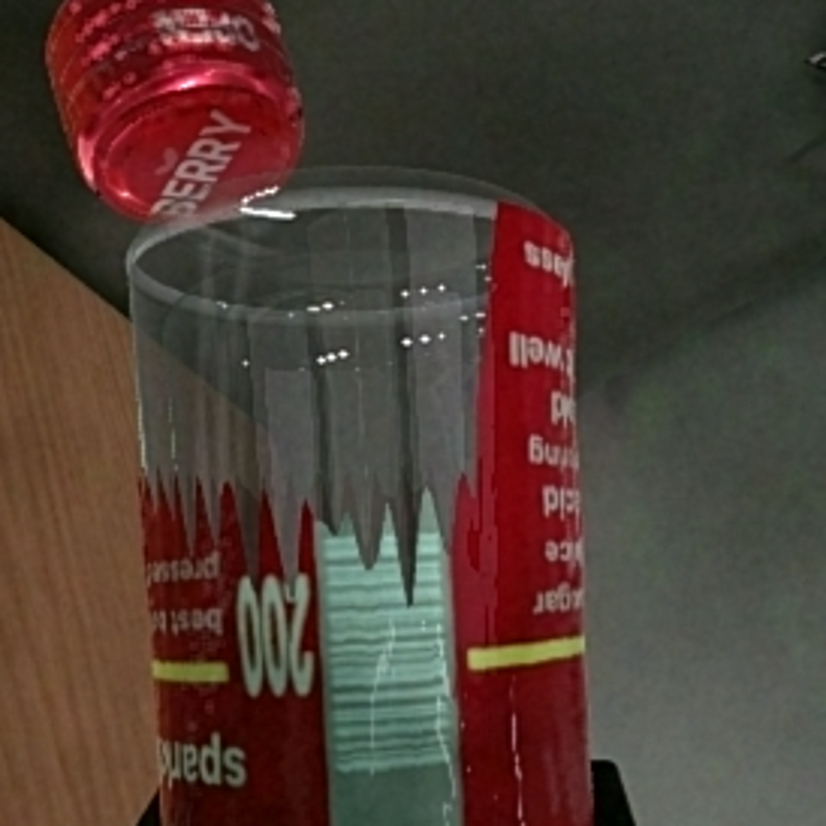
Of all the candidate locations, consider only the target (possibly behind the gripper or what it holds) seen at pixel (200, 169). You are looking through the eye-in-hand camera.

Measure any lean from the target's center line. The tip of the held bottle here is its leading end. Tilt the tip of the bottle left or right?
Left
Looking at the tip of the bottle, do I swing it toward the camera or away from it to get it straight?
Away
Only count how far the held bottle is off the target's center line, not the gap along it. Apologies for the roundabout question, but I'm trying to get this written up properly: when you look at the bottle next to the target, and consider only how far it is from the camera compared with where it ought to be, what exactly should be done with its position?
Move it closer to the camera
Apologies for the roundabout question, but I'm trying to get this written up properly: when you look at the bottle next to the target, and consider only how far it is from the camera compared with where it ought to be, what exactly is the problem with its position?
It's too far from the camera
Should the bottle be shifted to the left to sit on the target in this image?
Yes
